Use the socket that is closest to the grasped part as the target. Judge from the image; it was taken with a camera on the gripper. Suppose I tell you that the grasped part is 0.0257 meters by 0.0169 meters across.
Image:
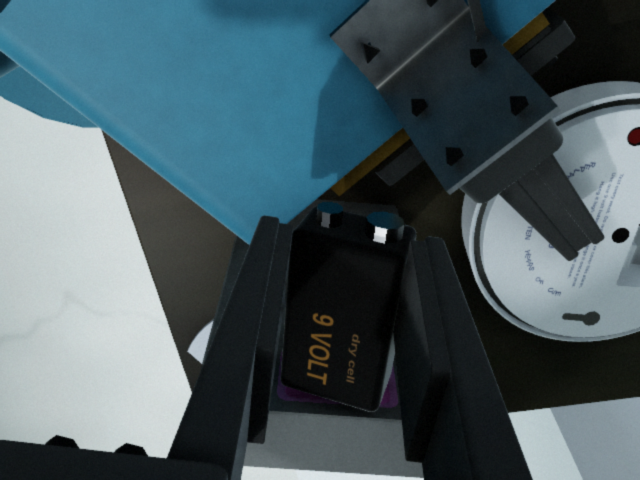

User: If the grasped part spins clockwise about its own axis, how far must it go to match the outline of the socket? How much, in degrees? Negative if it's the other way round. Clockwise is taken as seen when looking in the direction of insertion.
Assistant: -18.0
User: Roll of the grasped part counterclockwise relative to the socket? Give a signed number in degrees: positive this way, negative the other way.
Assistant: -18.0
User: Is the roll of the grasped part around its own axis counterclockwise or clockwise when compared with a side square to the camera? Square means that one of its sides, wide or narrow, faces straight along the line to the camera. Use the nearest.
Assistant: clockwise
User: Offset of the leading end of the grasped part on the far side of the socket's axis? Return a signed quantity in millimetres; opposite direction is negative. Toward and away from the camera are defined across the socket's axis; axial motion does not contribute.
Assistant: -2
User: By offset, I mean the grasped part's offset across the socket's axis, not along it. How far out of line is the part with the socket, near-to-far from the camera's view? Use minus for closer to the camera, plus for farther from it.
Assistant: -2 mm
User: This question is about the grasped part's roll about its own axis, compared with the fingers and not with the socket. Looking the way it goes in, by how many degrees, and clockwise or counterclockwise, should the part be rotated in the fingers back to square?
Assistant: It should be rotated 16.6° counterclockwise back to square.
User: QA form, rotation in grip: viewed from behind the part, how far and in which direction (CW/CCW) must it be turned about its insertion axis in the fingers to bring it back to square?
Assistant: 16.6° CCW
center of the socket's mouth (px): (337, 376)
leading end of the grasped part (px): (336, 380)
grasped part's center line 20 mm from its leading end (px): (344, 317)
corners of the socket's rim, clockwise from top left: (288, 350), (385, 357), (391, 404), (284, 396)
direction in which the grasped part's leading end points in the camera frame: [-0.09, 0.87, 0.48]
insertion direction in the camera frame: [-0.08, 0.87, 0.48]
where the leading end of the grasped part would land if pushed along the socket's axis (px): (335, 382)
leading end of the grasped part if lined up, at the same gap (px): (337, 374)
